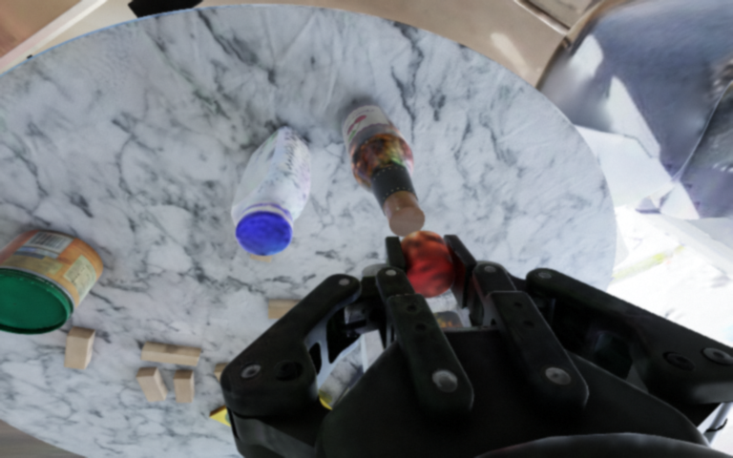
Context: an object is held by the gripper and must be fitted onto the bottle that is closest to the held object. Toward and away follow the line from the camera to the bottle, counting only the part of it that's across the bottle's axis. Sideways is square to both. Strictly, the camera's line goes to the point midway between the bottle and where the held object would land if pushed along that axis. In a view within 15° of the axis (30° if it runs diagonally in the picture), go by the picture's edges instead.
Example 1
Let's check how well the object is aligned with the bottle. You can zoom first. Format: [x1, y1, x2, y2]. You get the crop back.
[360, 160, 500, 300]
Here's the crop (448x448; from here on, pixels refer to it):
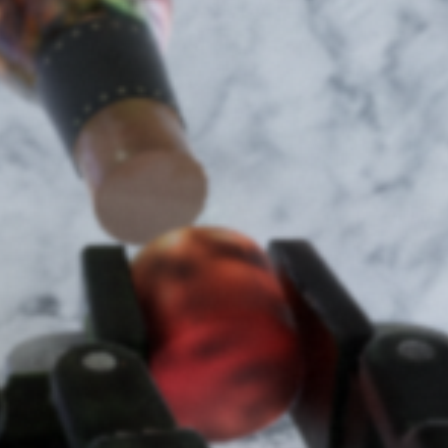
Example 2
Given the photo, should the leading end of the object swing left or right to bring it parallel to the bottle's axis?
left
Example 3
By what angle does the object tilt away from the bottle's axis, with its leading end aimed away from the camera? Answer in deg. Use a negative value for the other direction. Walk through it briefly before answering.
If it were straight, the object would be seen about 44° from end-on
It's seen about 39° from end-on
Its rear end leans 44 - 39 = 5° closer to the camera, so its leading end points farther from the camera
=> +5
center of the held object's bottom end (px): (195, 292)
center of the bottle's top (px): (152, 199)
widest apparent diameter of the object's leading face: 162 px
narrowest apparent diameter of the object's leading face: 126 px
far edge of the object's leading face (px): (218, 348)
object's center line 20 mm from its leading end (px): (220, 377)
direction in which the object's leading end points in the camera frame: [-0.04, -0.55, 0.84]
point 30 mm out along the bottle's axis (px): (198, 309)
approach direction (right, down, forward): [-0.14, -0.59, 0.80]
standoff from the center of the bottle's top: 26.0 mm
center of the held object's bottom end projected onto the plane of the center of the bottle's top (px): (155, 199)
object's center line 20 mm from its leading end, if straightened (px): (233, 381)
